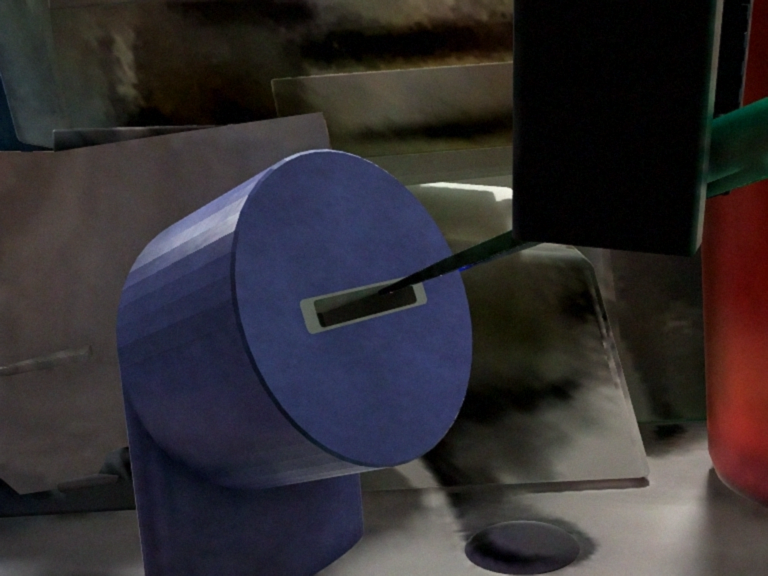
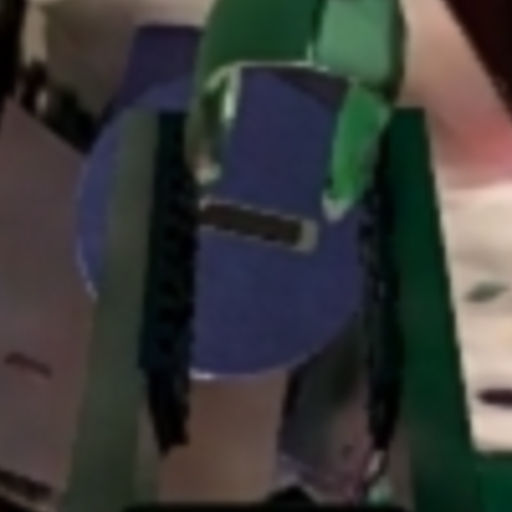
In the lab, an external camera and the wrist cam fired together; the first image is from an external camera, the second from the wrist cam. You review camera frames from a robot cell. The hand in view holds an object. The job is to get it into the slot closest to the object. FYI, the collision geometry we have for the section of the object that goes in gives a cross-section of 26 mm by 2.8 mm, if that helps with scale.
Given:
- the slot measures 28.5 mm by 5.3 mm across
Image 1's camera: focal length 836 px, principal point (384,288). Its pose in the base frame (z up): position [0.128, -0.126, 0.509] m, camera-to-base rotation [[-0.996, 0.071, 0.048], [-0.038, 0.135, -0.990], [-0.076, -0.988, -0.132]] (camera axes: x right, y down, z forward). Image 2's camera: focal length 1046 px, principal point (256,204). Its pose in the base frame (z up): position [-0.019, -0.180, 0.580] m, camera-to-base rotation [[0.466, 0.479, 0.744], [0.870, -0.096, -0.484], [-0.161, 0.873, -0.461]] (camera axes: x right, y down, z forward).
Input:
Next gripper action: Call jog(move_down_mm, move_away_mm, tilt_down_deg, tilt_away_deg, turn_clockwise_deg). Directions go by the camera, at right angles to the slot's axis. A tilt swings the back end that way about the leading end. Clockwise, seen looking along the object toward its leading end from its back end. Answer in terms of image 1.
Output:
jog(0.3, 4.4, 2, -6, 3)
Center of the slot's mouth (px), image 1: (368,301)
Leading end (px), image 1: (417,281)
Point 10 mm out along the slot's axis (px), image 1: (404,288)
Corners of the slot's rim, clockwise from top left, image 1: (312,300), (410,278), (417,302), (320,328)
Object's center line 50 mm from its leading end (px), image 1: (685,172)
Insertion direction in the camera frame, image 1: [-0.70, 0.26, 0.67]
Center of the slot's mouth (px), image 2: (233,219)
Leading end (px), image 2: (265,211)
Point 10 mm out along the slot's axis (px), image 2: (238,211)
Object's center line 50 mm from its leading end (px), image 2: (277,162)
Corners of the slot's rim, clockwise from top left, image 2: (167,190), (303,222), (298,247), (161,215)
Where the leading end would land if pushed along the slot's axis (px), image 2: (254,223)
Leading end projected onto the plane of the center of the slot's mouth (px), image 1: (353,305)
